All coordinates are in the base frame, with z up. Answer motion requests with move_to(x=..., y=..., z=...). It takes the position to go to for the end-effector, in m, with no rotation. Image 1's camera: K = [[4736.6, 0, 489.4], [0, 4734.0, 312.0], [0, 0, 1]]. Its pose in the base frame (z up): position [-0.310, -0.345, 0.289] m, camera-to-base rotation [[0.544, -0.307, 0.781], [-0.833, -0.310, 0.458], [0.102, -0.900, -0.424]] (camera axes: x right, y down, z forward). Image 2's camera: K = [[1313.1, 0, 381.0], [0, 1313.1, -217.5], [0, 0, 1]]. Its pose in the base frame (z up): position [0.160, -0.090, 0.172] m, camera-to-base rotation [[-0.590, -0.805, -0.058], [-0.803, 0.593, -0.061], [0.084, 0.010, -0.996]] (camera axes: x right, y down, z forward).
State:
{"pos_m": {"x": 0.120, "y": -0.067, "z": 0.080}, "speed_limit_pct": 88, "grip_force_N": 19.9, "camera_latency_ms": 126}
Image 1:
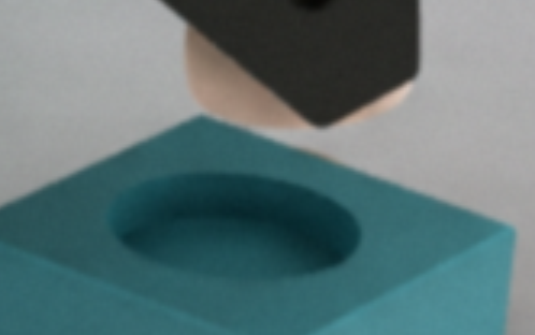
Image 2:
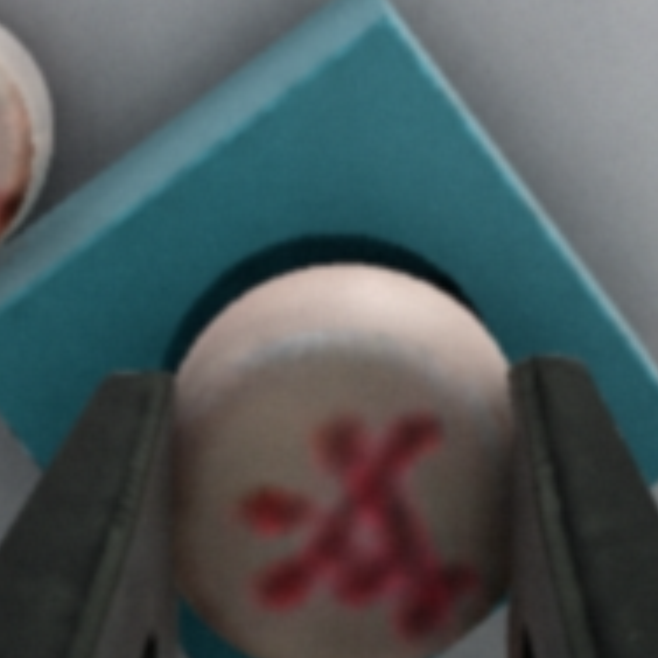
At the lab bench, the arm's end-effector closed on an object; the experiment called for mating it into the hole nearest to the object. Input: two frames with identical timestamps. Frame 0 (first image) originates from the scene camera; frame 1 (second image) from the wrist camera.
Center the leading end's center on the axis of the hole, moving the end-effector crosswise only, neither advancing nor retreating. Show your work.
Now at {"x": 0.120, "y": -0.067, "z": 0.080}
Move by {"x": -0.005, "y": 0.004, "z": 0.000}
x: 0.120 - 0.005 = 0.115
y: -0.067 + 0.004 = -0.063
z: 0.080 + 0.000 = 0.080
Answer: move_to(x=0.115, y=-0.063, z=0.080)
